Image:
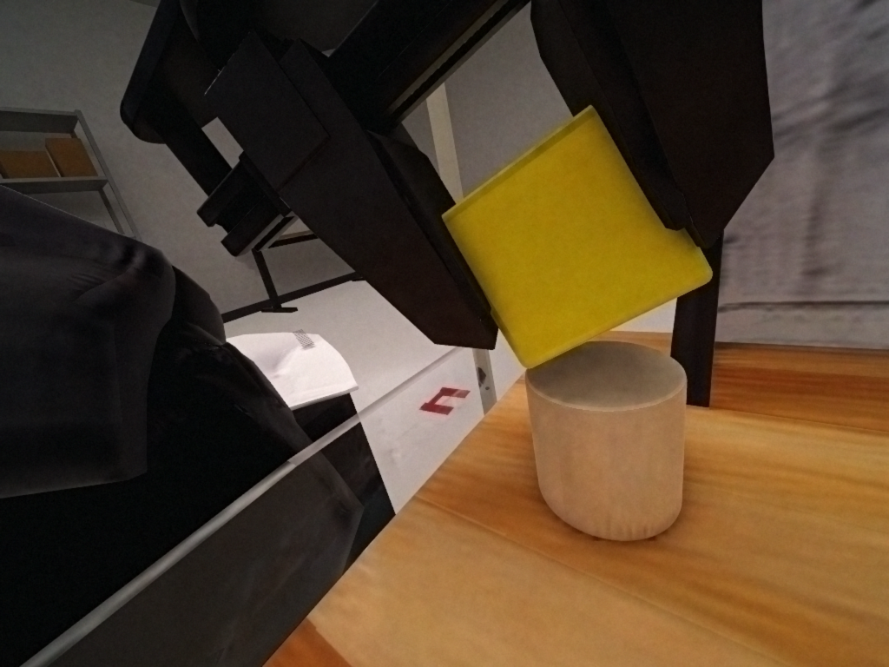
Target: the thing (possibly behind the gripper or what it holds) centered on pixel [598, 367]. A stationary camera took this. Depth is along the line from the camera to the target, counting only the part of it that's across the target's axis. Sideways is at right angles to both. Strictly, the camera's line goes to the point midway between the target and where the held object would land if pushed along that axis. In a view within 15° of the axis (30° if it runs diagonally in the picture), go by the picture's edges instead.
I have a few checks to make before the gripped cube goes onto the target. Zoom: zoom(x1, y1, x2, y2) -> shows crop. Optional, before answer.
zoom(350, 110, 730, 490)
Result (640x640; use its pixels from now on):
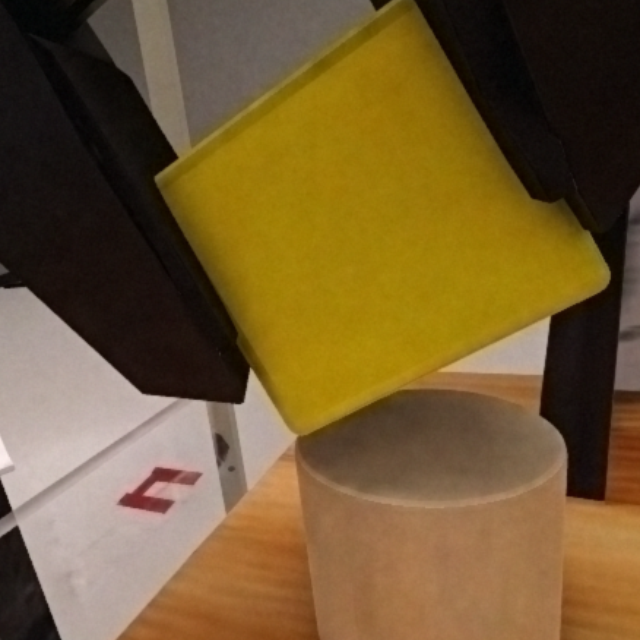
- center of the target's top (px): [417, 433]
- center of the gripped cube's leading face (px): [415, 339]
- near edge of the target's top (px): [421, 503]
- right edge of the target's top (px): [565, 432]
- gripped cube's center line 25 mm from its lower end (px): [301, 142]
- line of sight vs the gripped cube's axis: 75°
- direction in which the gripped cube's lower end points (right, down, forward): [0.53, 0.84, 0.09]
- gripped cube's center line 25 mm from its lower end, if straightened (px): [402, 97]
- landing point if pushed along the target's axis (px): [420, 431]
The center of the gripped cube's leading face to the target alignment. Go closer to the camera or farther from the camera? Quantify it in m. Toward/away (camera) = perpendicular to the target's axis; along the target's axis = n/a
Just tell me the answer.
closer, 0.001 m
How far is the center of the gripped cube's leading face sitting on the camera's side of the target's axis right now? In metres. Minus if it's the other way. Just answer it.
-0.001
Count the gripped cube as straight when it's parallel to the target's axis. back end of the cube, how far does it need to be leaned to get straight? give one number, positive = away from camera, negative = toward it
-3°
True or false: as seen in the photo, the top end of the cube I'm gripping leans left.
True
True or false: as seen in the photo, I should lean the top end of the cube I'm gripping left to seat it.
False
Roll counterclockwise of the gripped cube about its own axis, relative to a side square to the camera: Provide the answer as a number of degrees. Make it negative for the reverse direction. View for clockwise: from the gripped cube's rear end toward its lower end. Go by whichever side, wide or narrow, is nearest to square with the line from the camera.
2
